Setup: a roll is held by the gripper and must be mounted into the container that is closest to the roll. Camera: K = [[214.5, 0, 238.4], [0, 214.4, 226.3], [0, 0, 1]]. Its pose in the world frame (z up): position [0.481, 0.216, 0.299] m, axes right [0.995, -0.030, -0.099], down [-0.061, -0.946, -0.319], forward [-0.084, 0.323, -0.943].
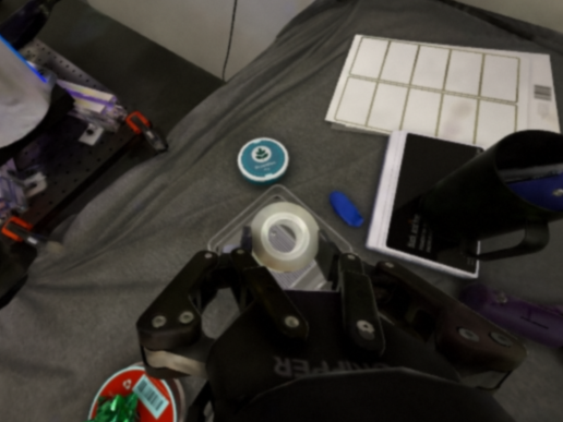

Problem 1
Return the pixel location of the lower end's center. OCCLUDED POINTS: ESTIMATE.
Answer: (280, 239)
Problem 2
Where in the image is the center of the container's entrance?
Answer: (277, 247)
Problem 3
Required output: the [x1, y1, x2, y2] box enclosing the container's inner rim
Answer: [206, 183, 354, 327]
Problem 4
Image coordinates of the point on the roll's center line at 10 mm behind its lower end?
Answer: (282, 237)
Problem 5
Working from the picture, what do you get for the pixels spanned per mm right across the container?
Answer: 1.1
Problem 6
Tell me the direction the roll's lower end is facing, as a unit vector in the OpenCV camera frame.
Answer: [0.01, 0.22, 0.98]
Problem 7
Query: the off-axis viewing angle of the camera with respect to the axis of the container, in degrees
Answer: 14
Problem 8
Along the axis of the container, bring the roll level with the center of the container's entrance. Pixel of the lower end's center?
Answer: (278, 245)
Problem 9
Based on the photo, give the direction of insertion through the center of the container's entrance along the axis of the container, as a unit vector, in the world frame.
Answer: [0.00, 0.00, -1.00]
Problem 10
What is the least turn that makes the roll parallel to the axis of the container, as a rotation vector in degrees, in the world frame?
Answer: [-6, -5, 0]
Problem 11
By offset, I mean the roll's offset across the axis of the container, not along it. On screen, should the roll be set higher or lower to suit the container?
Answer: lower
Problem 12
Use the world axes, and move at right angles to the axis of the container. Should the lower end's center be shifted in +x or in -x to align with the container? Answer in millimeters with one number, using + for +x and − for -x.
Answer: -0.8
